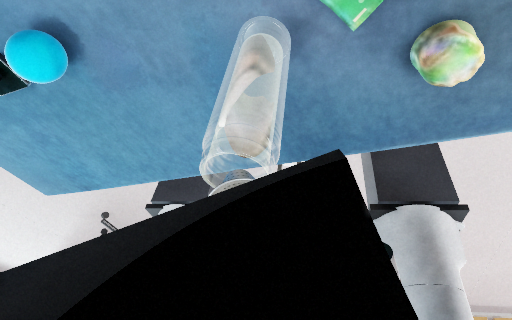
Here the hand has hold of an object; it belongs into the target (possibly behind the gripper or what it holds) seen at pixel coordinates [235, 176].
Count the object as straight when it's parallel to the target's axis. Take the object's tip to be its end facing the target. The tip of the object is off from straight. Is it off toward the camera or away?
away
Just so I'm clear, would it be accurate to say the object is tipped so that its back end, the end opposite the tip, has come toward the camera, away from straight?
Yes
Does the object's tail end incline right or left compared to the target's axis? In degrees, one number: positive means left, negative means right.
-11
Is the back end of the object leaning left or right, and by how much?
Right, 11°
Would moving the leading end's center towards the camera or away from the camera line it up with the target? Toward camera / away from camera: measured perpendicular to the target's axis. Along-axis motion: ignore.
away
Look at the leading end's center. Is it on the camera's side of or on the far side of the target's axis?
camera's side
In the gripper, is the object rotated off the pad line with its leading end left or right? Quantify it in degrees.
Unclear from this view: somewhere between 18° left and 16° right. I'd look again from closer, or from another side.
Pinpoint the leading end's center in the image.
[238, 180]
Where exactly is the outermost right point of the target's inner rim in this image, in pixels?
[267, 182]
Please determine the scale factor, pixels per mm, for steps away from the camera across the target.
0.8
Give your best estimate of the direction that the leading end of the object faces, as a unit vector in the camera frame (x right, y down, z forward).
[-0.12, -0.58, 0.81]
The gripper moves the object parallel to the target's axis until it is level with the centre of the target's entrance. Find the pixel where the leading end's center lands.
[240, 173]
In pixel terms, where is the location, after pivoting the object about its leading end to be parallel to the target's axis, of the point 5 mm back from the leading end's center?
[237, 185]
